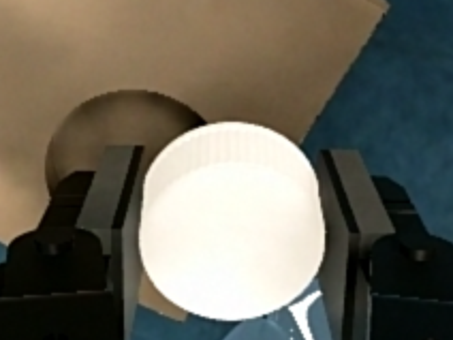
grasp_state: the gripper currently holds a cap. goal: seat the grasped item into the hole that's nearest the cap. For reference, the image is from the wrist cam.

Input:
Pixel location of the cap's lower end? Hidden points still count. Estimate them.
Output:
(230, 202)
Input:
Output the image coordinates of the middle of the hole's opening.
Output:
(135, 173)
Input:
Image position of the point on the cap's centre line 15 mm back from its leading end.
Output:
(232, 248)
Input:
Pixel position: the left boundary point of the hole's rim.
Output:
(44, 169)
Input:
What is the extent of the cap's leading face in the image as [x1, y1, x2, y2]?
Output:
[142, 121, 319, 275]
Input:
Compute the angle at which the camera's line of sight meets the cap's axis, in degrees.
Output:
31 deg
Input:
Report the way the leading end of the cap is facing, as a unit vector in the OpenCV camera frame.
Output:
[-0.03, -0.44, 0.90]
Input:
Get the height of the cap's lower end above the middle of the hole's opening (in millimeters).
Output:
6.3 mm
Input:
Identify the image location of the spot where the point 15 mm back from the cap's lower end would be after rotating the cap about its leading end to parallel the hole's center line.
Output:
(233, 245)
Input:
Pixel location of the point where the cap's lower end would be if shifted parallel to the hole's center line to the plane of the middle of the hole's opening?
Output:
(229, 185)
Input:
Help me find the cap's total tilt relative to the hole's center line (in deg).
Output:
2 deg
